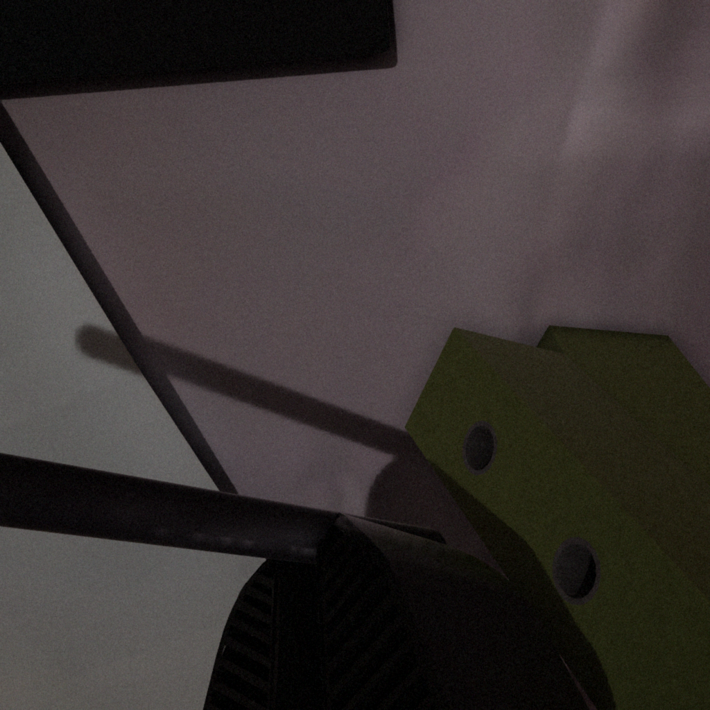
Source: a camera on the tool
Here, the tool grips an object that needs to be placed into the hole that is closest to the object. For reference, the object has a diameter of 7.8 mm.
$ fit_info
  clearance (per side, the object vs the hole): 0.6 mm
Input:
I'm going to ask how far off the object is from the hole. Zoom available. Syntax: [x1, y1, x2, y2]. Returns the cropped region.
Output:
[330, 390, 620, 680]
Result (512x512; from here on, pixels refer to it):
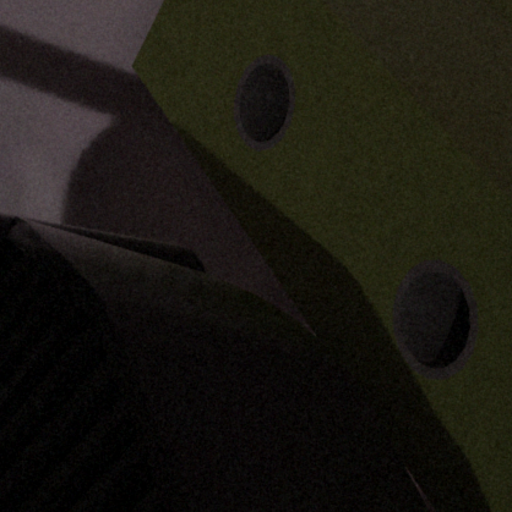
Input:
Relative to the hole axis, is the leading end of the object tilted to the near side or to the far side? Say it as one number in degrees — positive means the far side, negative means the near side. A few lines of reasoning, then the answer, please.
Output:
Leading end at [181, 288]
10 mm back along its center line: [105, 277]
If it were straight, that would be at [91, 281]
The difference has a component of 11.4 px to the near side
At about 5.93 px/mm, that's 11.4 / 5.93 = 1.9 mm
Its tail end leans asin(1.9 / 10) = 11° that way, so its leading end points to the far side
=> 11
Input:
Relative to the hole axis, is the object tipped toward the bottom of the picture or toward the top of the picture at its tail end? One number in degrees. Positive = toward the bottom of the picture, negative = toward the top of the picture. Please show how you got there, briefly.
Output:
Leading end at [181, 288]
10 mm back along its center line: [105, 277]
If it were straight, that would be at [91, 281]
The difference has a component of 5.2 px toward the top of the picture
At about 11.35 px/mm, that's 5.2 / 11.35 = 0.5 mm
Its tail end leans asin(0.5 / 10) = 3° that way, so its leading end points toward the bottom of the picture
=> -3
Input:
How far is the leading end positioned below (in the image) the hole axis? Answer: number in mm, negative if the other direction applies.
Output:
-1.0
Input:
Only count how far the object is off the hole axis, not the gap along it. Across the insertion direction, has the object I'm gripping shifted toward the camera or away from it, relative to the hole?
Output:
It has shifted away from the camera.
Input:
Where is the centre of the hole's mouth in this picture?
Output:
[434, 319]
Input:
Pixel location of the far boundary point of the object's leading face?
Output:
[151, 286]
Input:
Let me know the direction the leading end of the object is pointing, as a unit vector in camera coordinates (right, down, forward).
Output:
[0.74, 0.25, 0.62]
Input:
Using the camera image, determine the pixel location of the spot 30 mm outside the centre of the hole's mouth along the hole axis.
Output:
[181, 300]
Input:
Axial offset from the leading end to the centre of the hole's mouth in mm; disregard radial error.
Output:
24.0 mm
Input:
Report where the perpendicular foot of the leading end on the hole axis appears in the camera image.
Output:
[236, 304]
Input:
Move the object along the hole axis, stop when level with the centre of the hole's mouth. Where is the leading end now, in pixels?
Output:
[373, 303]
